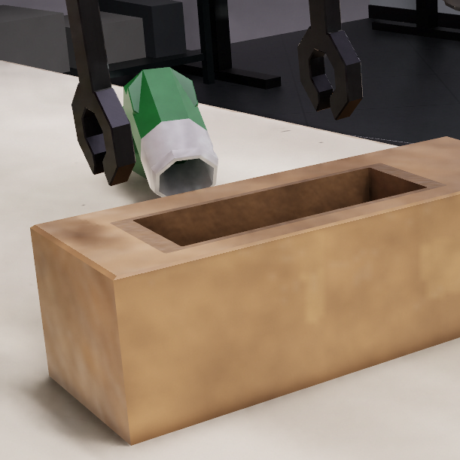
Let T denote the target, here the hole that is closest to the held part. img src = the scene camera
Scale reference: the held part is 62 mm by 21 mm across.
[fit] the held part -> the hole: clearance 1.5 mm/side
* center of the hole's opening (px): (284, 203)
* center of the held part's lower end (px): (227, 144)
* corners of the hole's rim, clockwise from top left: (132, 220), (369, 167), (427, 187), (181, 246)
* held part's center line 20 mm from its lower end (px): (217, 59)
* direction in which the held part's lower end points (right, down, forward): [0.06, 0.90, 0.43]
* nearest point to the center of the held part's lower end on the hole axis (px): (280, 143)
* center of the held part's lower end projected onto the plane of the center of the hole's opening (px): (231, 203)
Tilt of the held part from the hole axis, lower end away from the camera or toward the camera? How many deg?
away, 6.6°
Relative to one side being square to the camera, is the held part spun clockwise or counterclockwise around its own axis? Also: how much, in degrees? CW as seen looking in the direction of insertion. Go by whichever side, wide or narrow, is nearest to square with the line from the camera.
counterclockwise, 26.6°
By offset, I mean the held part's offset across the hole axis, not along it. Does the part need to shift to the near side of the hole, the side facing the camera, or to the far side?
near
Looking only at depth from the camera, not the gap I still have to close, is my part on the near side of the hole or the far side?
It's on the far side.
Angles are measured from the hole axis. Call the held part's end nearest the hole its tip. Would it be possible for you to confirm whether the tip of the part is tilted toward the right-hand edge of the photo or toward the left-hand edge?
It is tilted toward the right-hand edge.
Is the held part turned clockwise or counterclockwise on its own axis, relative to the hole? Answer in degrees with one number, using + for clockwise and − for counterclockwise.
0.8
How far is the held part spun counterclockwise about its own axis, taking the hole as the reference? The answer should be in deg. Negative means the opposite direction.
-0.8
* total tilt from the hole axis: 7.0°
